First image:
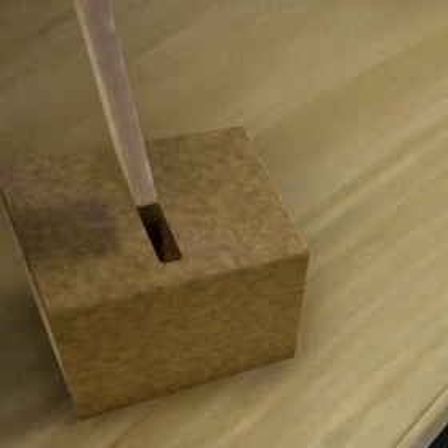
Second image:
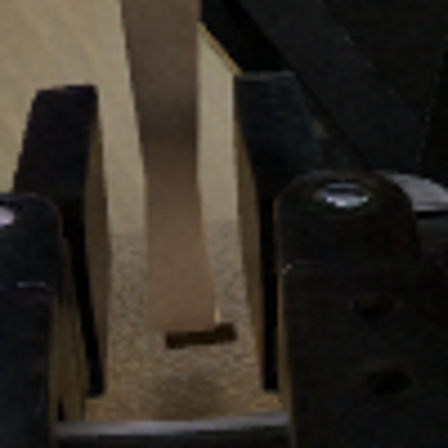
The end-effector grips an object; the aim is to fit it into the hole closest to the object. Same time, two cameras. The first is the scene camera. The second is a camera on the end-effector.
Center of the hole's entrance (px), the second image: (200,336)
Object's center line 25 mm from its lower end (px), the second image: (178,271)
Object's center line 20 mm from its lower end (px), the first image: (112,85)
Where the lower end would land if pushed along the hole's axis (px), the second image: (184,346)
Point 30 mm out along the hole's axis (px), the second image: (196,258)
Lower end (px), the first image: (138,183)
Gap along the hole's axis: 9.1 mm
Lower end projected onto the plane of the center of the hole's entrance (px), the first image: (143,221)

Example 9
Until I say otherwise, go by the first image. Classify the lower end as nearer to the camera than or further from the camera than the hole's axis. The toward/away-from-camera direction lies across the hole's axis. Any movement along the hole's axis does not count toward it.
Further

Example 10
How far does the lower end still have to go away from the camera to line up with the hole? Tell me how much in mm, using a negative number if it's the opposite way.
-2.4
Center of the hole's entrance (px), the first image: (159,232)
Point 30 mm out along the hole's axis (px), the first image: (145,91)

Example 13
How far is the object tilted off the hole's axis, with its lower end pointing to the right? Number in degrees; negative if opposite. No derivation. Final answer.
5

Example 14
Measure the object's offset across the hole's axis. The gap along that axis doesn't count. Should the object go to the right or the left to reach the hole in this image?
The right
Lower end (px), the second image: (182,325)
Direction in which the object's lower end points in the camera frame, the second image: [0.08, 0.36, 0.93]
